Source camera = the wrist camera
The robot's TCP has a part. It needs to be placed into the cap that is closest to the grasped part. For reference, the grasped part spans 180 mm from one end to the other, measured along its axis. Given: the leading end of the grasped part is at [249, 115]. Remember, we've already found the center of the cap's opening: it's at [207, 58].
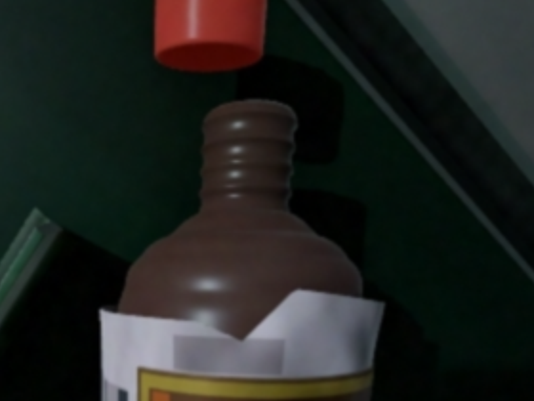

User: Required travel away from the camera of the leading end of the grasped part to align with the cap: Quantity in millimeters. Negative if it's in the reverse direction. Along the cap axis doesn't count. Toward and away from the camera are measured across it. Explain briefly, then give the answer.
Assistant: Leading end at [249, 115], cap at [207, 58]
Gap along the axis ≈ 13.4 mm
Pushed straight in, it lands at [254, 52]
Its miss has a component of 4.7 px toward the camera
Scale that way ≈ 1.13 px/mm
Offset = 4.7 / 1.13 = 4.2 mm
Answer: 4.2
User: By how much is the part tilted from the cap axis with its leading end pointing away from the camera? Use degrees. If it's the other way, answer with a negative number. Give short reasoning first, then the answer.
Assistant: If it were straight, the part would be seen about 82° from end-on
It's seen about 73° from end-on
Its rear end leans 82 - 73 = 9° toward the camera, so its leading end points away from the camera
Answer: 9
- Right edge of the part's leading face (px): [296, 114]
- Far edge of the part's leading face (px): [246, 130]
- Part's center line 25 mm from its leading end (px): [243, 219]
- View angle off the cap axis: 77°
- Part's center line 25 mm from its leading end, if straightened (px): [241, 219]
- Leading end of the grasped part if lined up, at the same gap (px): [205, 118]
